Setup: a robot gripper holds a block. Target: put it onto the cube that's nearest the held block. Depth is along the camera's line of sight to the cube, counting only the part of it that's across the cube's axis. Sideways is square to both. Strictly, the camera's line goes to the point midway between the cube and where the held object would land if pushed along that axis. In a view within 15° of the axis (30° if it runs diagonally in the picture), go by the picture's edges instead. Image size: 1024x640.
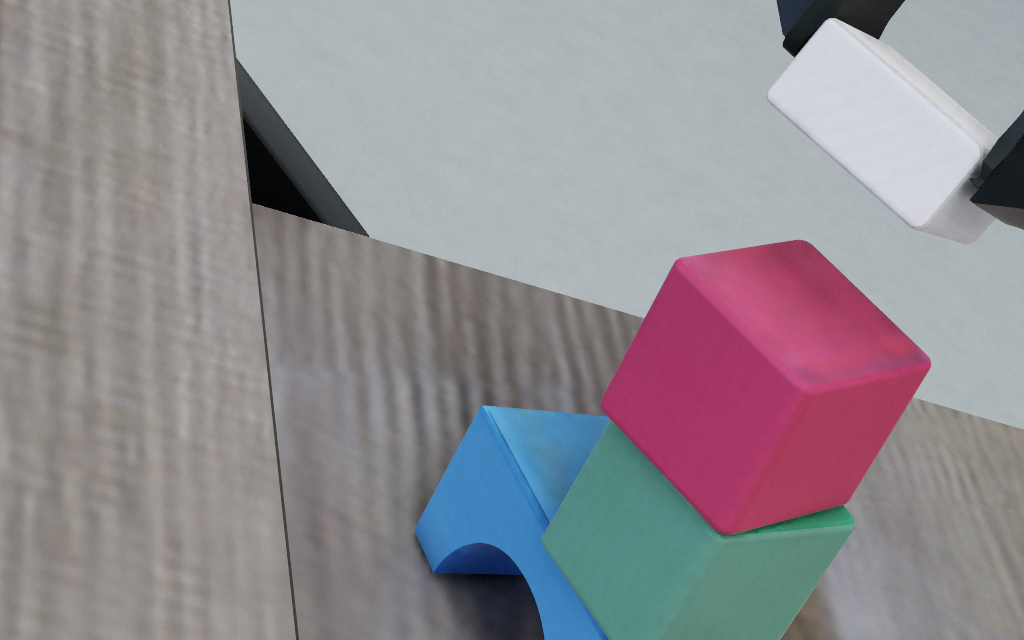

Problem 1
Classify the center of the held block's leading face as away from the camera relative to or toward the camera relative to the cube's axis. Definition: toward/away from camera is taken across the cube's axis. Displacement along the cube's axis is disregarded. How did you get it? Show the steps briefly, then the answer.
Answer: Lower end at (867, 175), cube at (809, 308)
Gap along the axis ≈ 18.0 mm
Pushed straight on, it lands at (809, 270)
Its miss has a component of 33.0 px away from the camera
Scale that way ≈ 3.21 px/mm
Offset = 33.0 / 3.21 = 10.3 mm
=> Away

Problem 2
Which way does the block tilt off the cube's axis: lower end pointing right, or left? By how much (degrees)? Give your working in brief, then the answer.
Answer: Lower end at (867, 175)
10 mm back along its center line: (911, 121)
If it were straight, that would be at (899, 120)
The difference has a component of 10.9 px right
At about 7.03 px/mm, that's 10.9 / 7.03 = 1.6 mm
Its top leans asin(1.6 / 10) = 9° that way, so its lower end points left
=> Left, 9°

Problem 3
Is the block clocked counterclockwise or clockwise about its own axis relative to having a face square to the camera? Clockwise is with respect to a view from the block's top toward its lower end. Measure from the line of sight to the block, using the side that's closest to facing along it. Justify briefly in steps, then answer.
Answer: Across its lower end, its midline runs from (791, 108) to (944, 243)
Square to the camera, that would run from (785, 107) to (948, 242)
So it's rolled about 16° clockwise
=> Clockwise

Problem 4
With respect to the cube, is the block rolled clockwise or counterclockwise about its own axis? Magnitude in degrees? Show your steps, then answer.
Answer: Across its lower end, its midline runs from (791, 108) to (944, 243)
Matched to the cube, that would run from (798, 111) to (938, 240)
So it's rolled about 10° counterclockwise
=> Counterclockwise, 10°

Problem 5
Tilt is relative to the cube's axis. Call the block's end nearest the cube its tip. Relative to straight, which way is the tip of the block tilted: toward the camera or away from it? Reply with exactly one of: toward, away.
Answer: toward

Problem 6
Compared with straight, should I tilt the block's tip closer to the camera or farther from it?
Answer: Farther from the camera.
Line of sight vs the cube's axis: 62°
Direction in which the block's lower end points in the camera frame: [-0.61, 0.76, 0.23]
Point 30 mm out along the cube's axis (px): (908, 145)
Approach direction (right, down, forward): [-0.40, 0.75, 0.52]
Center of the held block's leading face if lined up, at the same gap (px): (867, 211)
